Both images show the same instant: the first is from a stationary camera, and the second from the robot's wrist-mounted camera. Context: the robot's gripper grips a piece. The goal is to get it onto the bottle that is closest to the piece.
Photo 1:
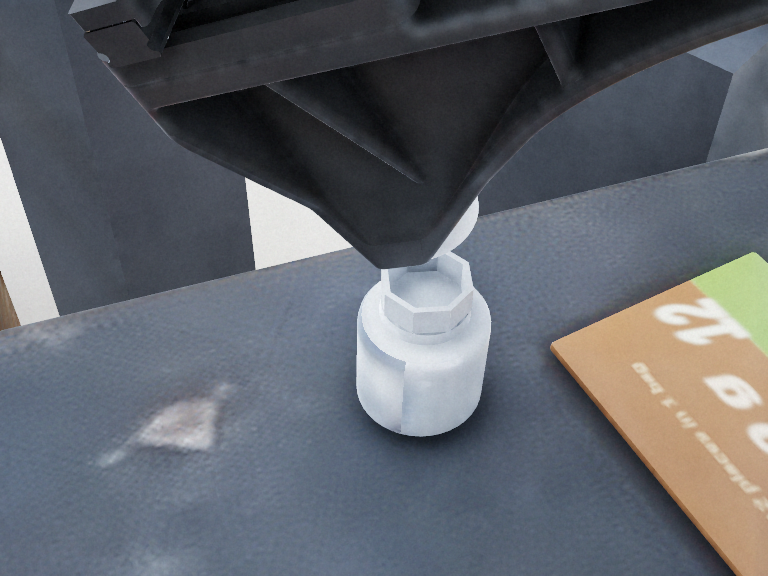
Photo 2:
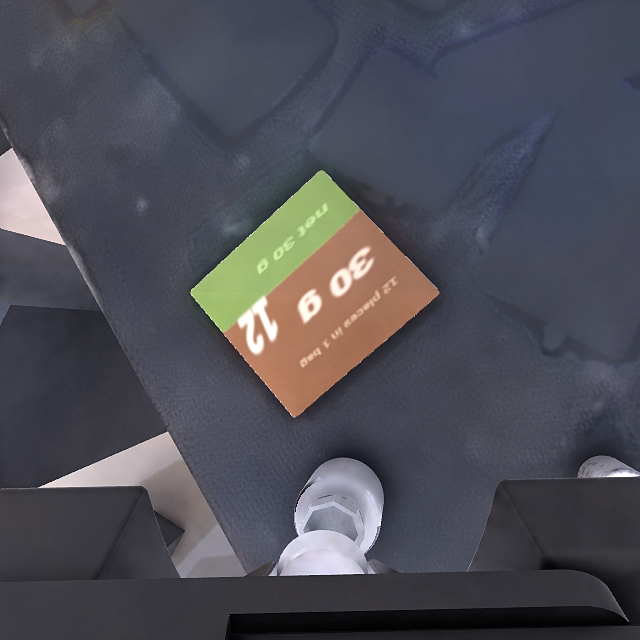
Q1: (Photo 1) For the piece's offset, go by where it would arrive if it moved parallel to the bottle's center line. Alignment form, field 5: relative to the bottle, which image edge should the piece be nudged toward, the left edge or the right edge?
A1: Right edge
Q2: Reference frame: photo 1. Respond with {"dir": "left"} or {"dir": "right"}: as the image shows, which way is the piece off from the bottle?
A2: {"dir": "left"}
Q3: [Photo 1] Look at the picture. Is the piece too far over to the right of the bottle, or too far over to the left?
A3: left
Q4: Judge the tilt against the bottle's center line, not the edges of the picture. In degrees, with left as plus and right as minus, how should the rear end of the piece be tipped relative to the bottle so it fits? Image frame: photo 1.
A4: -9°
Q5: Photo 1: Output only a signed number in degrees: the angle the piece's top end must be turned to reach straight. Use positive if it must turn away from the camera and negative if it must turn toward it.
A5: 8
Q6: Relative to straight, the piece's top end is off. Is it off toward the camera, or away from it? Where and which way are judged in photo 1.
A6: toward
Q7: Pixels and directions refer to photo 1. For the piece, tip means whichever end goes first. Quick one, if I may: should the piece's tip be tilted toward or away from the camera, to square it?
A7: Toward
